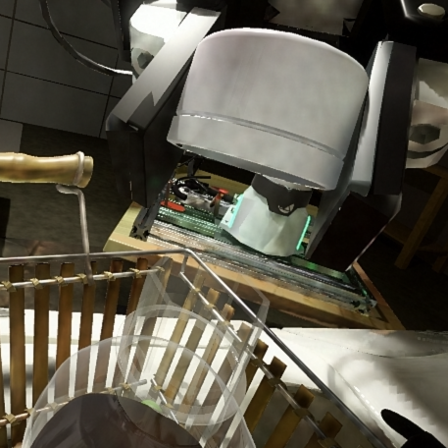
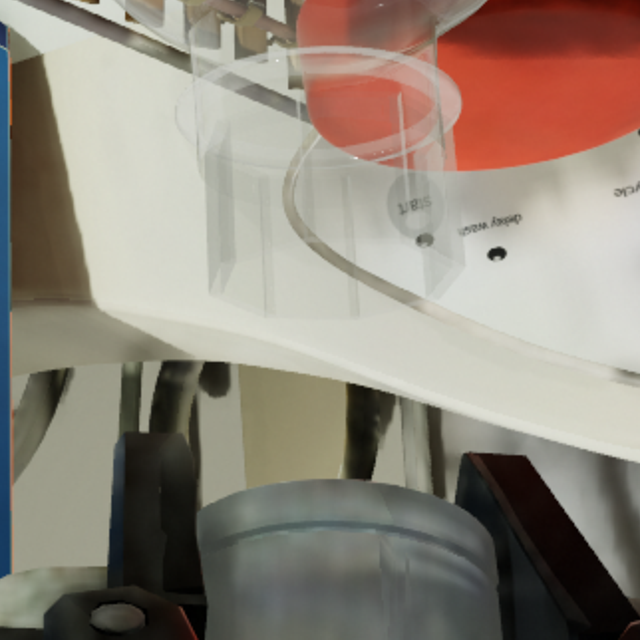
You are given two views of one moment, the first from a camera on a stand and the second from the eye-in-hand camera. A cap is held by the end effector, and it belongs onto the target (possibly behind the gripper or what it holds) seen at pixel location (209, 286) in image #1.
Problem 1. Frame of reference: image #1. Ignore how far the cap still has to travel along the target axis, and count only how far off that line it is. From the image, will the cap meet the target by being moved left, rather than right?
No
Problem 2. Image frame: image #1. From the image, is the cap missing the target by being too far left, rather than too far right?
Yes
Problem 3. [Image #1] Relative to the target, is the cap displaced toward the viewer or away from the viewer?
Toward the viewer
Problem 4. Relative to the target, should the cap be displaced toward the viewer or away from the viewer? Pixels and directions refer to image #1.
Away from the viewer
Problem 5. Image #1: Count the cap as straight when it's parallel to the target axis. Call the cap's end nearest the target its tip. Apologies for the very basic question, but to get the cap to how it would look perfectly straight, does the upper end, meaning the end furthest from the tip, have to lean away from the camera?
No
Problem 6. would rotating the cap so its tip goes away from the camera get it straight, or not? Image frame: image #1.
yes
